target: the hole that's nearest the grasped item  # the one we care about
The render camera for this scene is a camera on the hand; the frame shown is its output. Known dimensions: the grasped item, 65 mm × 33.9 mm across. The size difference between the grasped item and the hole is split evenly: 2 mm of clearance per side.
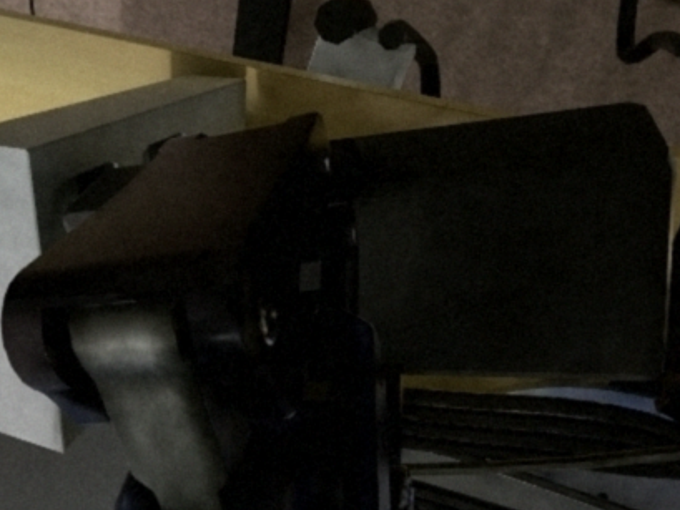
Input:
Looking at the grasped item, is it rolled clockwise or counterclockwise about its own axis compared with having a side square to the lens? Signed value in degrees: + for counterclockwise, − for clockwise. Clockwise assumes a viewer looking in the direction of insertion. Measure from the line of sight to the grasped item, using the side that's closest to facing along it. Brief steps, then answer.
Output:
Across its leading end, its midline runs from (81, 190) to (147, 337)
Square to the camera, that would run from (113, 179) to (120, 359)
So it's rolled about 33° counterclockwise
=> 33
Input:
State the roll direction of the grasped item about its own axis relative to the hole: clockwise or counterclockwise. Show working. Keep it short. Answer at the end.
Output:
Across its leading end, its midline runs from (81, 190) to (147, 337)
Matched to the hole, that would run from (93, 182) to (139, 347)
So it's rolled about 12° counterclockwise
=> Counterclockwise
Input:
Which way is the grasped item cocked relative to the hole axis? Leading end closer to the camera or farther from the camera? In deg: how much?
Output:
Farther, 5°
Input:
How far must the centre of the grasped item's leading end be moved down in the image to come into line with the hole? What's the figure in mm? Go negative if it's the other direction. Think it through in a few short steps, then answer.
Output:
Leading end at (117, 268), hole at (95, 262)
Gap along the axis ≈ 12.3 mm
Pushed straight in, it lands at (87, 262)
Its miss has a component of 1.6 px down in the image
Scale that way ≈ 2.82 px/mm
Offset = 1.6 / 2.82 = 0.6 mm
=> -0.6
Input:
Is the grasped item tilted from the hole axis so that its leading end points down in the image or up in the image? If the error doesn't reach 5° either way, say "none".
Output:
Down
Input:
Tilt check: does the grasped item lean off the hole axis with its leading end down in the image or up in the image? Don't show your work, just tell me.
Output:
Down
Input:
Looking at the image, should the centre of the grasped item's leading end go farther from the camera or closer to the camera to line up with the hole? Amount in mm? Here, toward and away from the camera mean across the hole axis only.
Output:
Farther, 4.7 mm
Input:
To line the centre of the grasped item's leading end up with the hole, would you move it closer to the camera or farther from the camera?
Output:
Farther
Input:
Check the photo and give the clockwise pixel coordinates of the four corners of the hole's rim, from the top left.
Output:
(50, 186), (118, 157), (129, 321), (70, 371)
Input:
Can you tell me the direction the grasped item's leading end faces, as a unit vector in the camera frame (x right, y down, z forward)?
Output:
[-0.92, 0.07, 0.40]
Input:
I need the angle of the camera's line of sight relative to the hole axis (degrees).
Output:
56°
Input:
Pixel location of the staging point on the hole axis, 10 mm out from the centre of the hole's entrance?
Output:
(118, 267)
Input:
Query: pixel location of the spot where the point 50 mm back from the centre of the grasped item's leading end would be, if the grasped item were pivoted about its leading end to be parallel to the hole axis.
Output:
(250, 295)
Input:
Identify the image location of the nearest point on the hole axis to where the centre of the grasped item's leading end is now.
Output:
(124, 268)
